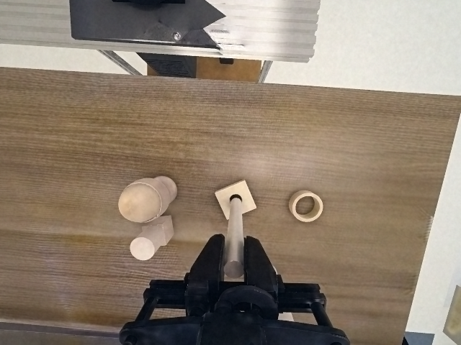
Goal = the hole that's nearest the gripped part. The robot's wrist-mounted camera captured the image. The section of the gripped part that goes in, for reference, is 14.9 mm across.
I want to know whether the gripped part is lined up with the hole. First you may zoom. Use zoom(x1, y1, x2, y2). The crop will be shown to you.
zoom(210, 150, 310, 250)
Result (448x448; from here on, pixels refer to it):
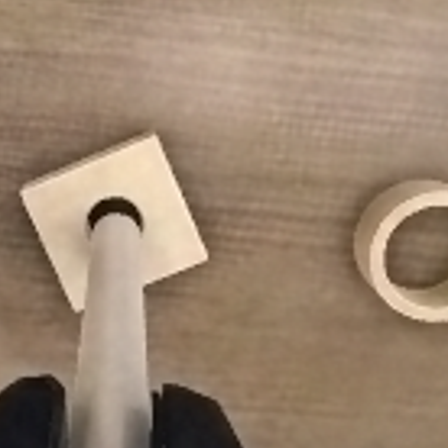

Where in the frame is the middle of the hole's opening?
x=114, y=224

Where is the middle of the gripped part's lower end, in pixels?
x=116, y=236

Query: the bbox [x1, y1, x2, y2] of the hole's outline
[86, 197, 142, 251]

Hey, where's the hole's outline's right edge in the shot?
x=142, y=223

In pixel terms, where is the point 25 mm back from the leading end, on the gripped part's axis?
x=116, y=271

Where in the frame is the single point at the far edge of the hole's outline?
x=115, y=251

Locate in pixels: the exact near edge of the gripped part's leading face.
x=115, y=213

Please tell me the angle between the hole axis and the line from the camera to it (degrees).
18

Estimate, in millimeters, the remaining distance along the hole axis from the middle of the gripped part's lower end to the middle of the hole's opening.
Hard to tell at this size: probably 0 to 8 mm. A closer look would help.

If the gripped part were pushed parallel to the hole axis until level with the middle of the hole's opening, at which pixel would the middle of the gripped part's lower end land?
x=116, y=235

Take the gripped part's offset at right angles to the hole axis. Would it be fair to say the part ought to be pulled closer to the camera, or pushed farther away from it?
pulled

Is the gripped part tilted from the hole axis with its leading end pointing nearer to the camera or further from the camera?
Nearer

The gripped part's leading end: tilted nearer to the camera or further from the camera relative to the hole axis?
Nearer

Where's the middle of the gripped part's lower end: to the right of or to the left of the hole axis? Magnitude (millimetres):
0.4 mm right

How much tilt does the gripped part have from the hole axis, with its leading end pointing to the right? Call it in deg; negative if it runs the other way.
1
